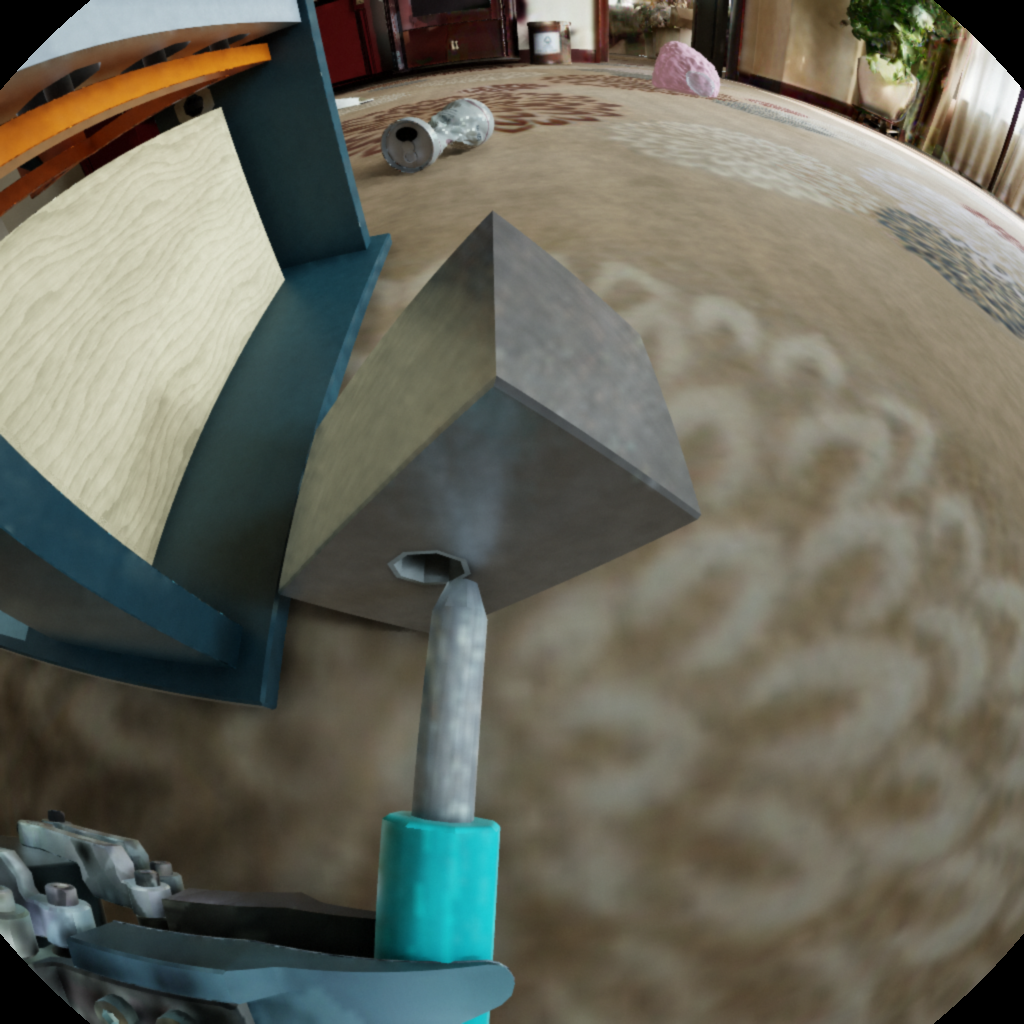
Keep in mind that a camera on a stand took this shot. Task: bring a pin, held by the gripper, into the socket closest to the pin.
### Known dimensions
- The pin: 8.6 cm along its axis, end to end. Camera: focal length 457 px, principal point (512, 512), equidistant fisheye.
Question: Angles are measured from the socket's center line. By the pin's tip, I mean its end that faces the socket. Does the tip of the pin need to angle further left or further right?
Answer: Further left
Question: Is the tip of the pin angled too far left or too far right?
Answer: Too far right
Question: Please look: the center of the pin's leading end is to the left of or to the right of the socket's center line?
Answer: right
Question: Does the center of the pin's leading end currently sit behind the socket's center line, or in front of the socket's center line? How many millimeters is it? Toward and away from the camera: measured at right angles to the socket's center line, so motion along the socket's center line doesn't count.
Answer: behind, 1.6 mm
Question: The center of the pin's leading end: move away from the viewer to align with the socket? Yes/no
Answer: no
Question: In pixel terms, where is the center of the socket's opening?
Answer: (429, 569)
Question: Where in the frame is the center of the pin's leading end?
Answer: (463, 583)
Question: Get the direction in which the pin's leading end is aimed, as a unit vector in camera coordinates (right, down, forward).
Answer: [0.05, -0.85, 0.53]
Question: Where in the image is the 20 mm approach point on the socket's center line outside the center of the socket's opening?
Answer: (425, 683)
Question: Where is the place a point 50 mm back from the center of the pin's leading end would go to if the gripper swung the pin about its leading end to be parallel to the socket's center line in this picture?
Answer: (468, 879)
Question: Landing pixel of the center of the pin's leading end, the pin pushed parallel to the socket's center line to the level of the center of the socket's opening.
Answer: (463, 574)
